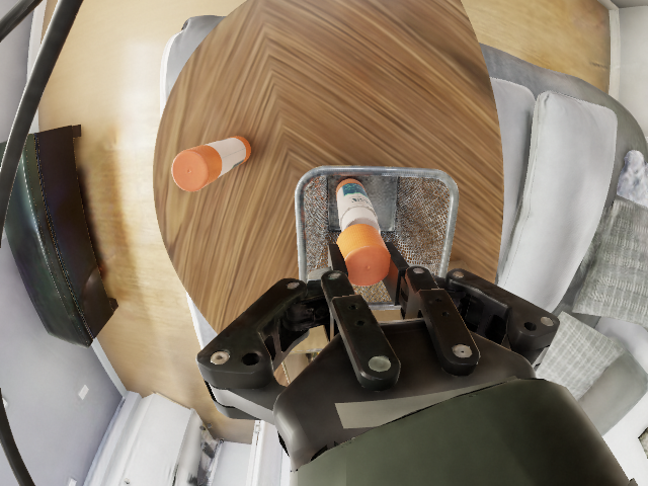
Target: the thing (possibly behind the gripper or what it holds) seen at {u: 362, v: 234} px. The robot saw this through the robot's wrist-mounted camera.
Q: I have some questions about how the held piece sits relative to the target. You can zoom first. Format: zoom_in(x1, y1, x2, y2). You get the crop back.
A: zoom_in(310, 180, 420, 290)
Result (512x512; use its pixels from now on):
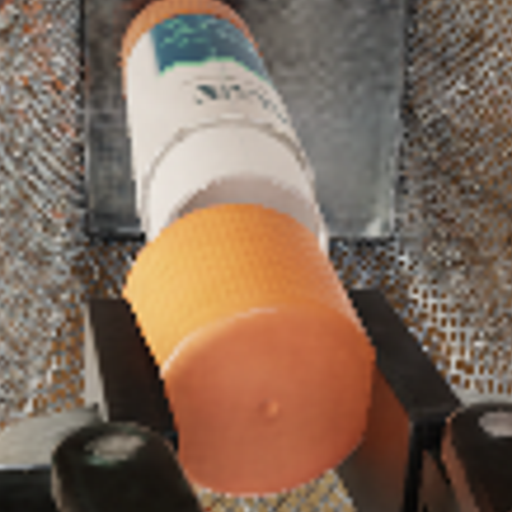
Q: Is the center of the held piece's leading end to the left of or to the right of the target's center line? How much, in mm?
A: 3.3 mm left
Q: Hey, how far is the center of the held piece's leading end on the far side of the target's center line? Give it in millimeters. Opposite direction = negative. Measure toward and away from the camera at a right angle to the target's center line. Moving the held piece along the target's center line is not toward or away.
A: 0.6
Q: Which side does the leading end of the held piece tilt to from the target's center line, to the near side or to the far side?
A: near side
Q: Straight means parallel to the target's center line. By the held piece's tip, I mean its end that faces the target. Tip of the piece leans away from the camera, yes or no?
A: No
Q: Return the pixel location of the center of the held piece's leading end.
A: (228, 299)
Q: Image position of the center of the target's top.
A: (242, 255)
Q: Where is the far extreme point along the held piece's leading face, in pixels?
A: (250, 384)
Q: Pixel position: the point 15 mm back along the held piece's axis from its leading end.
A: (251, 363)
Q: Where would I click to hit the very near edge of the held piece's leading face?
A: (204, 207)
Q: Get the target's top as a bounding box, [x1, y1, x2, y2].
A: [156, 172, 329, 332]
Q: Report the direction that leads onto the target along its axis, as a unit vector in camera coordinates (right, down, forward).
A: [0.01, -0.43, 0.90]
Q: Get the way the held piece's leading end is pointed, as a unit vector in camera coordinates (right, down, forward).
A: [-0.08, -0.50, 0.86]
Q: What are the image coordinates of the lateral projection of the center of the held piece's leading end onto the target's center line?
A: (252, 289)
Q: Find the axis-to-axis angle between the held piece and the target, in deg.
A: 6.8
